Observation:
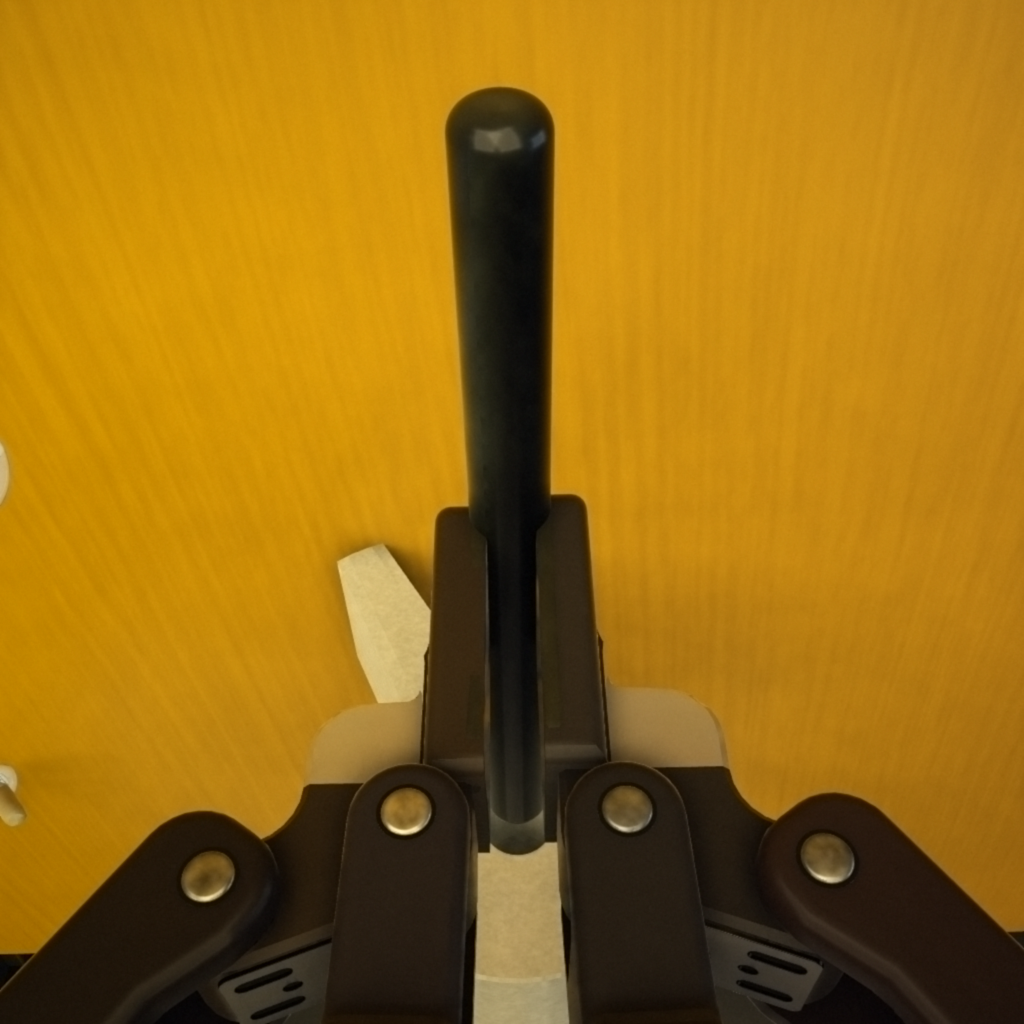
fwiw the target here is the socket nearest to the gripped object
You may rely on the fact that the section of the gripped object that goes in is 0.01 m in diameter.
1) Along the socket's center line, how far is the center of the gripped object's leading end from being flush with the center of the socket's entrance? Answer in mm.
23 mm
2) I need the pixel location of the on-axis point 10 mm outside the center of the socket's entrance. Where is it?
(516, 795)
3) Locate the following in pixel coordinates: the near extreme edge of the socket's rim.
(519, 855)
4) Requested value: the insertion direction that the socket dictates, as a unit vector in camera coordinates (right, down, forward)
[0.03, 0.69, 0.72]
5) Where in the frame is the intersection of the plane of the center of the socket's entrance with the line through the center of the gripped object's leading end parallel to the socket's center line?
(520, 865)
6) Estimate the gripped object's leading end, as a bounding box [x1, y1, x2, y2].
[490, 779, 544, 828]
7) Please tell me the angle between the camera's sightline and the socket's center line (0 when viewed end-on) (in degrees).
28 degrees
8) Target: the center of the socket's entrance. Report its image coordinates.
(517, 822)
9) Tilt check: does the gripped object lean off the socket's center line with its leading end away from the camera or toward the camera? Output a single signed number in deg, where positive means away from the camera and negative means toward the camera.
0
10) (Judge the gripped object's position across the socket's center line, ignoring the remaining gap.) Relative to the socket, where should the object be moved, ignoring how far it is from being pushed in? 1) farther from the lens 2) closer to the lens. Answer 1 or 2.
1
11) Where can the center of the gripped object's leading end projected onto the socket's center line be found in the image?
(514, 758)
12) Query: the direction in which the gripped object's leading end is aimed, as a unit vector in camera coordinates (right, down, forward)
[0.02, 0.69, 0.72]
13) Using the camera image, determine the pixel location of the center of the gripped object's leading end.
(517, 803)
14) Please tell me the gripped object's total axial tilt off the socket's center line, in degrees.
1 degree
